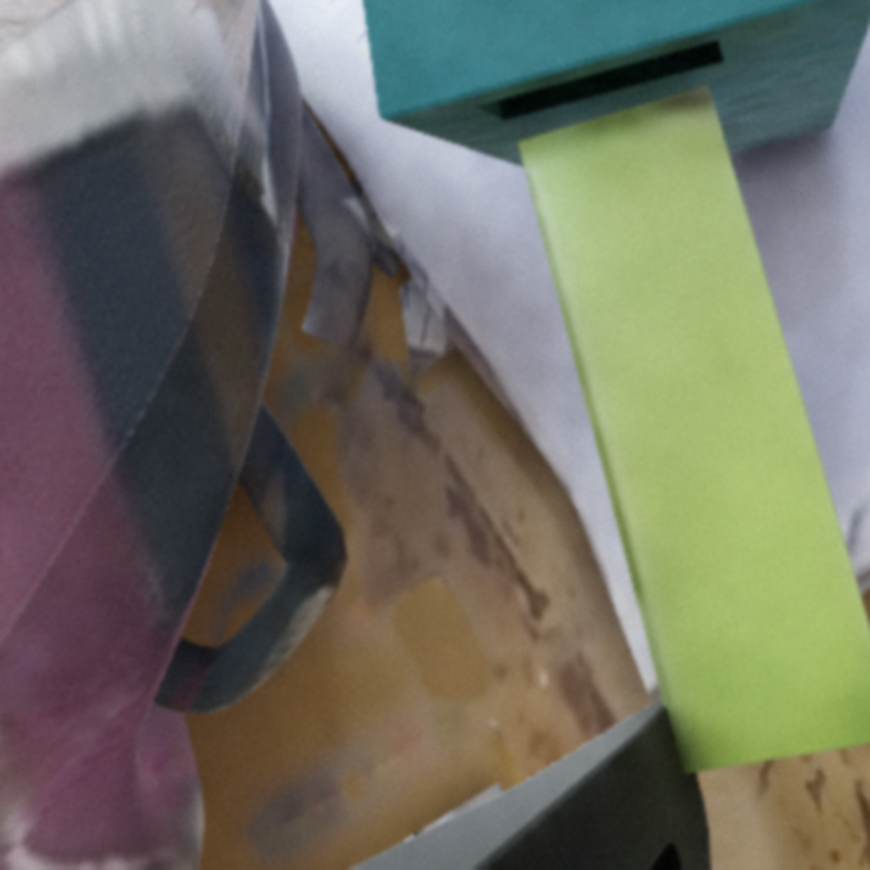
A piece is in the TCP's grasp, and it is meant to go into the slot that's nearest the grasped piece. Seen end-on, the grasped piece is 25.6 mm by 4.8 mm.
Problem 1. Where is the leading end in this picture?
(613, 115)

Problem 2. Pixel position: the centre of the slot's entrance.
(602, 83)

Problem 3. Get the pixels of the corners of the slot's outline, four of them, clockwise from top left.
(474, 106), (718, 39), (724, 61), (503, 120)

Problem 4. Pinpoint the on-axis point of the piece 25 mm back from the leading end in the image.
(666, 306)

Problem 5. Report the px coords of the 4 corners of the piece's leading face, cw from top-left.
(517, 141), (708, 85), (709, 89), (526, 142)

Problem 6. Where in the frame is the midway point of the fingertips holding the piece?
(790, 743)

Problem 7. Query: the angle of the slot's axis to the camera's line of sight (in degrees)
75

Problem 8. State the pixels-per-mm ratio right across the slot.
7.8

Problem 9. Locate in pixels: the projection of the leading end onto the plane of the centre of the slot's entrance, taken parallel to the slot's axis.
(607, 86)

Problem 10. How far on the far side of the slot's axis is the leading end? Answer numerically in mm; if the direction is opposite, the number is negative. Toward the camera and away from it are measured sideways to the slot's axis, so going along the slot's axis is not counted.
2.0

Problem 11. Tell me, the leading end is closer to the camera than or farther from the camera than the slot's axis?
Farther

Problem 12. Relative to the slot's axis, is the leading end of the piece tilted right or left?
Left

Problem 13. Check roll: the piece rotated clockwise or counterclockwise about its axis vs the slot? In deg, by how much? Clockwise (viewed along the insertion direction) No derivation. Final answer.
2° clockwise

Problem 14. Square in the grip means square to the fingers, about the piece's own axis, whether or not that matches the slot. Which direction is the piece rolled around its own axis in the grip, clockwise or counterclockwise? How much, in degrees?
2° clockwise

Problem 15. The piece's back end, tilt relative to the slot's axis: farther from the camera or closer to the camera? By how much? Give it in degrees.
7° farther

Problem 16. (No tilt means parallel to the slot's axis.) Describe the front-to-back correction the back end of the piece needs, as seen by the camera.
Leaning toward the camera

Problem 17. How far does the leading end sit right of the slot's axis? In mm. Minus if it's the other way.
0.5
